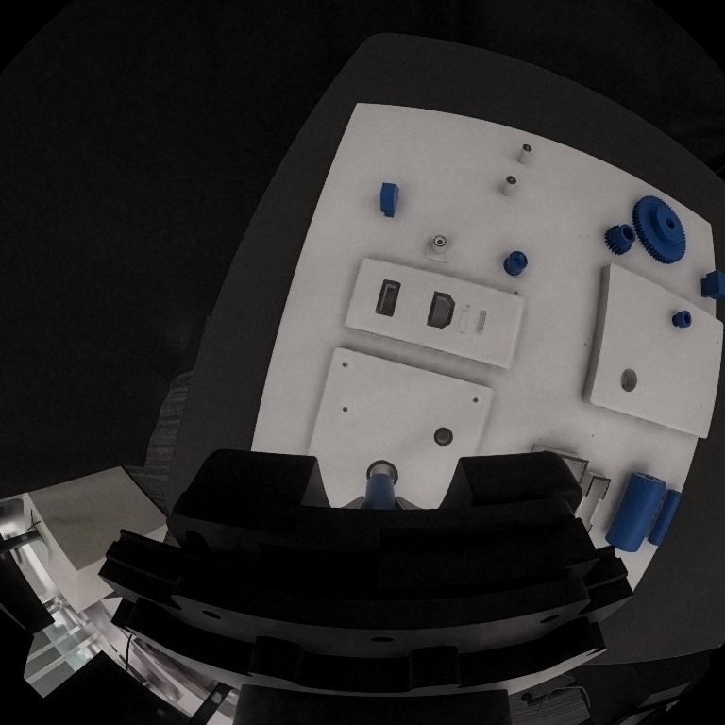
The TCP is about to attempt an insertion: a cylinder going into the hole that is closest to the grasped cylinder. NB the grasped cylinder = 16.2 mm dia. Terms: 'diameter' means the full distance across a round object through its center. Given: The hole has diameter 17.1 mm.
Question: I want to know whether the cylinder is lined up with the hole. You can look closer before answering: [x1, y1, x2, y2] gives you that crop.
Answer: [340, 420, 440, 520]
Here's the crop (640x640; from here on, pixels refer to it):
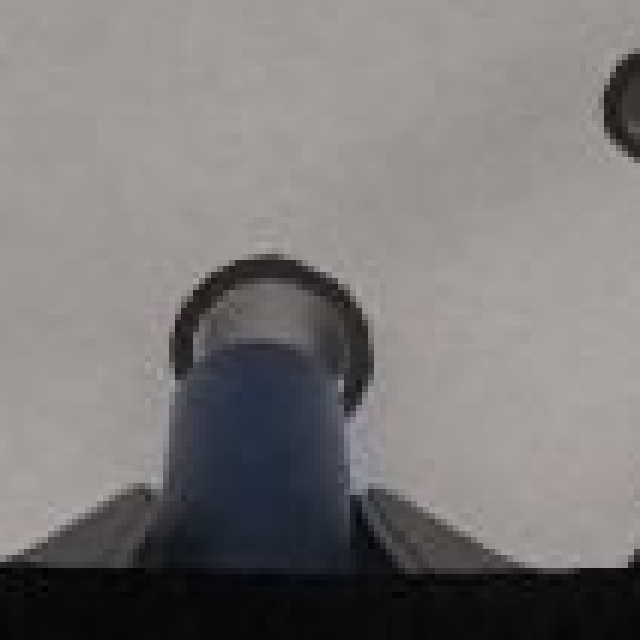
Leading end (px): [256, 418]
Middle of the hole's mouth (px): [272, 354]
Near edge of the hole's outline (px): [297, 283]
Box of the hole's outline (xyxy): [192, 280, 351, 428]
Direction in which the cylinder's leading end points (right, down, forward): [0.05, 0.01, 1.00]
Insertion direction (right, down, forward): [0.17, 0.03, 0.98]
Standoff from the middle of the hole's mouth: 29.1 mm
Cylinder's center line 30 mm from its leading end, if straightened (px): [211, 545]
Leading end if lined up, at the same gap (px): [236, 451]
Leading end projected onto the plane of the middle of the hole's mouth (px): [289, 325]
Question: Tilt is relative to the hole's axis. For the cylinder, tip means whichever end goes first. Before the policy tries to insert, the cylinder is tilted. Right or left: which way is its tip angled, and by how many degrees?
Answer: Left, 7 degrees
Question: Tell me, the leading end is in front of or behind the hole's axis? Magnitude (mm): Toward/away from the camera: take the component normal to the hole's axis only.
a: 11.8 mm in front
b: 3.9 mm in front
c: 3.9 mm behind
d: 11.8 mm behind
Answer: b
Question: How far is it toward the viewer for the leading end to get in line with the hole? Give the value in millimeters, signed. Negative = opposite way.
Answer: -3.9
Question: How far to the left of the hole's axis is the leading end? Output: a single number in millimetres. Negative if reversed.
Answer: -0.7
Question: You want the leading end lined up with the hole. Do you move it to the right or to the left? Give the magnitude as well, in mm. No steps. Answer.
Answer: Left, 0.7 mm
